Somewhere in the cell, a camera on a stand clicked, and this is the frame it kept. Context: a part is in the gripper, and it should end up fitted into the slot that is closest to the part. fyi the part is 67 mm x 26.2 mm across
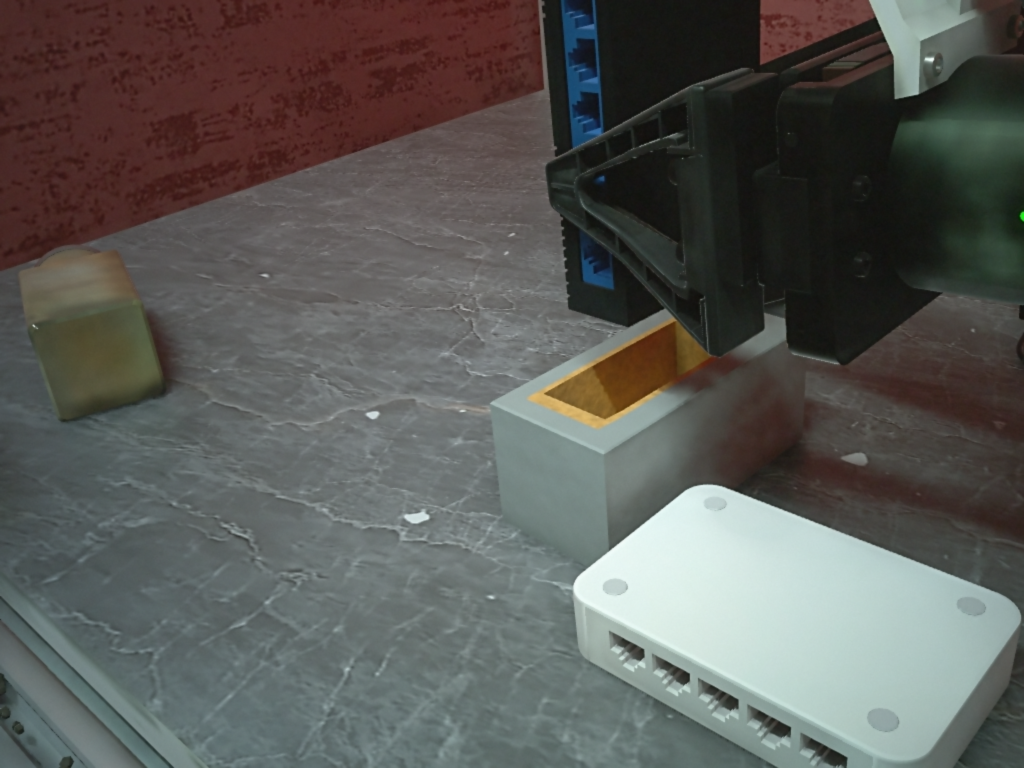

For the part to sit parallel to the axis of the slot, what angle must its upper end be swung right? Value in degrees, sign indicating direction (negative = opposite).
+1
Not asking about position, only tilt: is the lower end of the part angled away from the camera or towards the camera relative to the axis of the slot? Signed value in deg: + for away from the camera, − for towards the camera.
-1
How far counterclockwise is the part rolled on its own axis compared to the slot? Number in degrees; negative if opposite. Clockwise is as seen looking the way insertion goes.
0
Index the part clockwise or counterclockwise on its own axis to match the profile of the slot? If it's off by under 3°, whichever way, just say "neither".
neither
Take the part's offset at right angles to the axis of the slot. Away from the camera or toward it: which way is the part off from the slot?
away
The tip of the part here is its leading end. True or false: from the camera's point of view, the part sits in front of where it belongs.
False
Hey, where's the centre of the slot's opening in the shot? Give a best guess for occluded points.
(643, 366)
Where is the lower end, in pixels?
(666, 282)
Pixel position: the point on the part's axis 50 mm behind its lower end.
(660, 130)
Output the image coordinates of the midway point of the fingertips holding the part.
(633, 151)
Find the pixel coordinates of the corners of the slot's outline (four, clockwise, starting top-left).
(542, 393), (674, 320), (738, 340), (606, 420)
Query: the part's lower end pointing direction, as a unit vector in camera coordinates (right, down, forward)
[0.11, 0.88, 0.45]
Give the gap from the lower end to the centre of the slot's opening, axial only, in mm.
28 mm
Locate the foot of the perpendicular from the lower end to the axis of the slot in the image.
(641, 288)
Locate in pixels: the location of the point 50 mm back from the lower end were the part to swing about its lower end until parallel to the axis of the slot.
(663, 130)
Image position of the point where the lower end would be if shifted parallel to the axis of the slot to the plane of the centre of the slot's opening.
(667, 359)
